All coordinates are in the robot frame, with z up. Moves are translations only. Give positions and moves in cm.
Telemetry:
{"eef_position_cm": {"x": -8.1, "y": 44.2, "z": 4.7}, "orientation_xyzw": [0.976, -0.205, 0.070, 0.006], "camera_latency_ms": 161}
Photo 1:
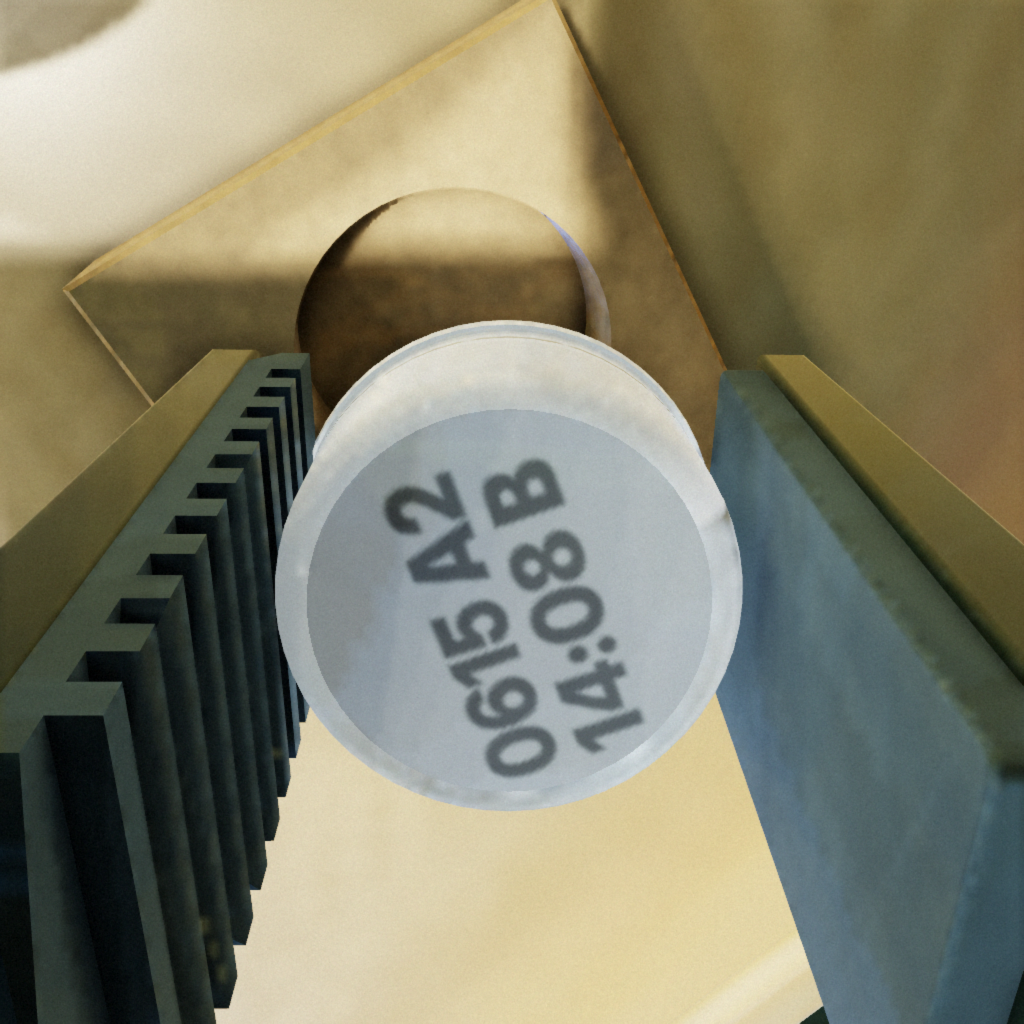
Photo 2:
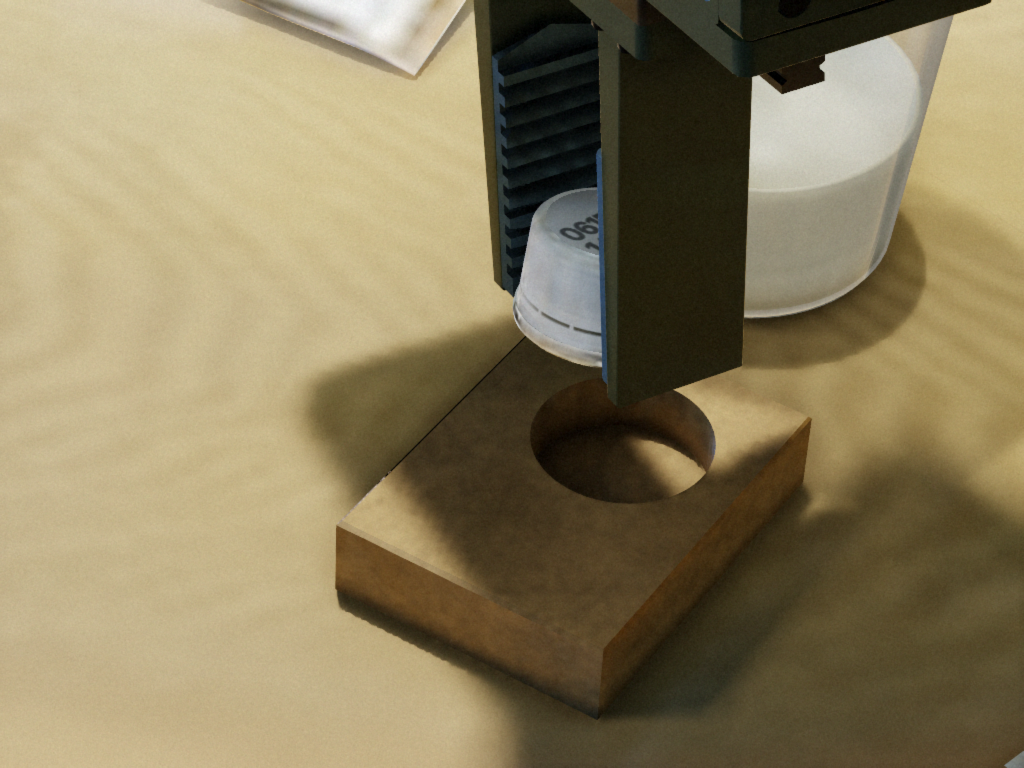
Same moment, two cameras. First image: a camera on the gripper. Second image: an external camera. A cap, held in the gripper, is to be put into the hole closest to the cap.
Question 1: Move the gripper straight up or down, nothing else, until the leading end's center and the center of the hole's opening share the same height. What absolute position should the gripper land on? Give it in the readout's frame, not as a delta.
{"x": -8.1, "y": 44.2, "z": 1.8}
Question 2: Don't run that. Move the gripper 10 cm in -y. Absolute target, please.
{"x": -8.1, "y": 34.2, "z": 4.7}
